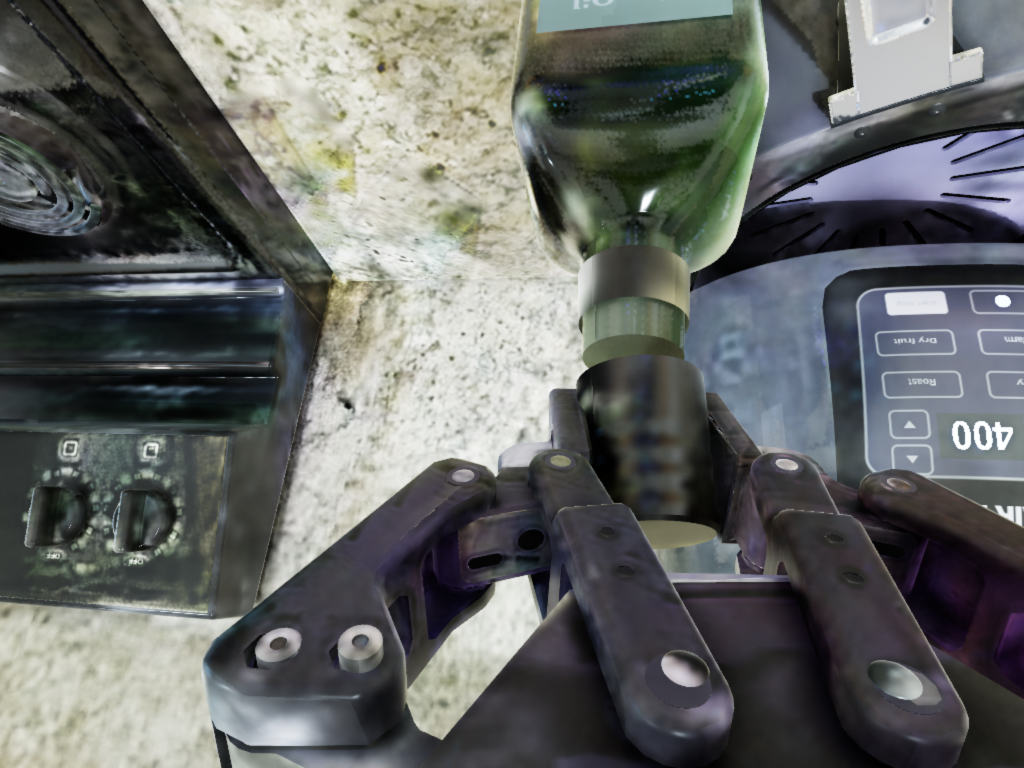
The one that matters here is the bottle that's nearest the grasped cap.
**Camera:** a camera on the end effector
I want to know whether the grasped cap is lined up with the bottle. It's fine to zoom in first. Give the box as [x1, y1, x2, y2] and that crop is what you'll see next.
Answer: [390, 170, 810, 590]
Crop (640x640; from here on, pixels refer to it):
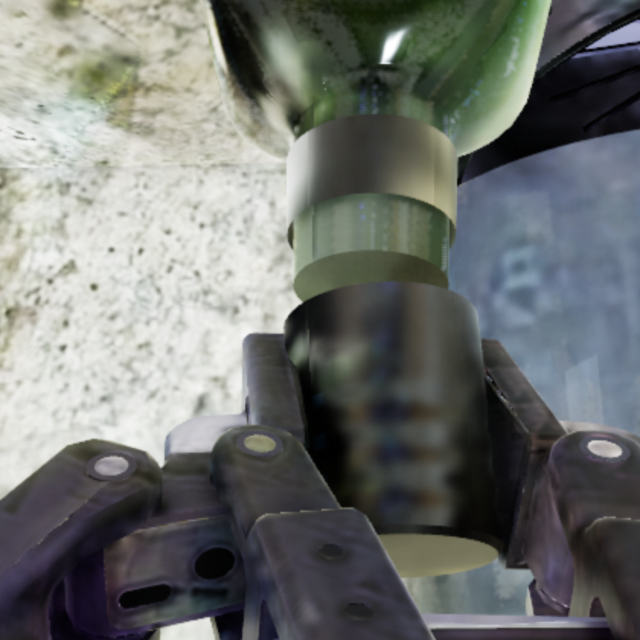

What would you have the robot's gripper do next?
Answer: Swing the grasped cap's tail end 4° to the left, pivoting on its leading end. Shift the grasped cap 0.0016 m to the left and 0.0130 m further from the camera. Then guide it straight on.

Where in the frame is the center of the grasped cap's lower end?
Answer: (379, 326)

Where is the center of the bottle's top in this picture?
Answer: (369, 287)

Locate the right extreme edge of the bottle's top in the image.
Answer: (449, 287)

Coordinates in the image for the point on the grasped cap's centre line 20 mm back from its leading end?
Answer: (387, 444)

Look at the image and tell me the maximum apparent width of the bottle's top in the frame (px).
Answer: 157 px

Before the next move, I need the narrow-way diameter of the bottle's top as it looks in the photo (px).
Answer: 70 px

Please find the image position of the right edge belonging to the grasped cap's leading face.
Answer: (477, 321)

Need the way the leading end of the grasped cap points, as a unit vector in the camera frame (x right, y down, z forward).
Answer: [0.02, -0.90, 0.43]

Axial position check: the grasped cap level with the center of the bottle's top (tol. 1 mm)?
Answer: no

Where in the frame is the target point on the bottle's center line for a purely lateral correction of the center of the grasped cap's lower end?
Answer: (369, 357)
